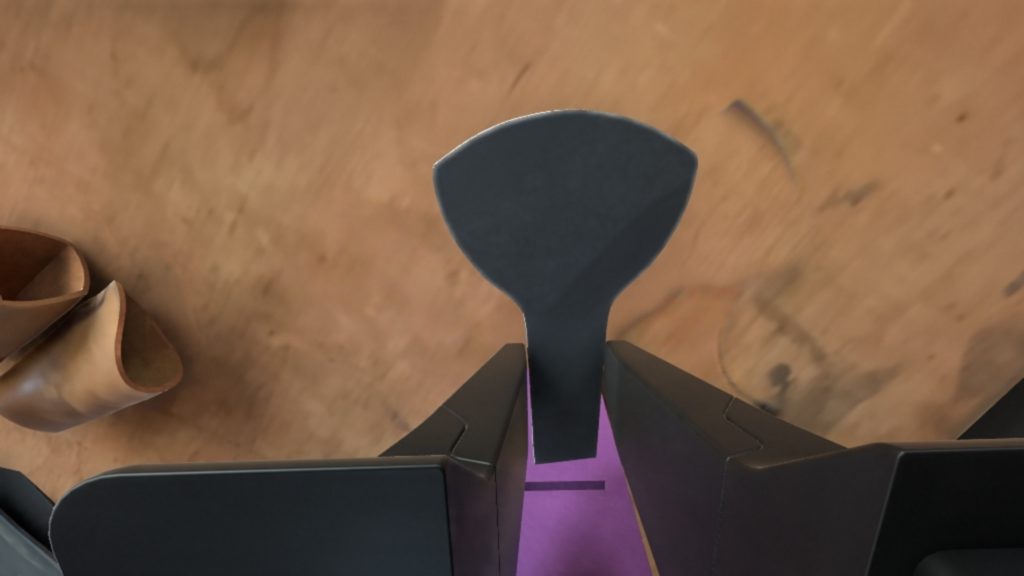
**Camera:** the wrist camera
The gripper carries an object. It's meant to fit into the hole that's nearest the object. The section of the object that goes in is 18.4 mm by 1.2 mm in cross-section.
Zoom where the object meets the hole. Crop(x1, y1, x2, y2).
crop(340, 56, 860, 576)
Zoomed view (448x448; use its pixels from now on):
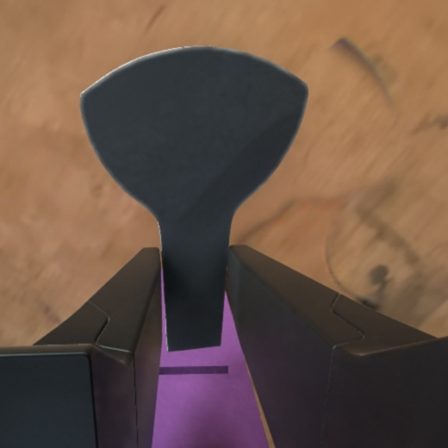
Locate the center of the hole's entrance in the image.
[192, 370]
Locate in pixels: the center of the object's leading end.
[193, 347]
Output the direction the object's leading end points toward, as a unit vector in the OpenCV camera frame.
[0.03, 0.94, 0.34]
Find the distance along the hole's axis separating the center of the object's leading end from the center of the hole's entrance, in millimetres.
12.3 mm
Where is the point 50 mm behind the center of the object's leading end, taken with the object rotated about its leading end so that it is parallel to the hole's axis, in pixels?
[194, 157]
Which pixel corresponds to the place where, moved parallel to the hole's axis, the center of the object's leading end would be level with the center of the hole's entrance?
[193, 386]
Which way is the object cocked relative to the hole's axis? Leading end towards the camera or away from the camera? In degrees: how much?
0°
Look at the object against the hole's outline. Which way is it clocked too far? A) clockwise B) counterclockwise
B
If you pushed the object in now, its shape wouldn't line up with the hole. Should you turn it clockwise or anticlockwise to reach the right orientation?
Turn it clockwise.
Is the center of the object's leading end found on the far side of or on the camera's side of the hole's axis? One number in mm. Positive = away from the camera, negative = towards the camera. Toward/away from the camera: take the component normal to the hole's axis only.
-6.3
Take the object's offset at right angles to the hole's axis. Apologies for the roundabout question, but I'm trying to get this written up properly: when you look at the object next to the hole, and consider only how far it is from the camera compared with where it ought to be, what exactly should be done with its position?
Move it farther from the camera
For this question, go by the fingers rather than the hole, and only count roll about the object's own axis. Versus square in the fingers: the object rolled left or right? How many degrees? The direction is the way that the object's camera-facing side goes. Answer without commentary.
right, 7°
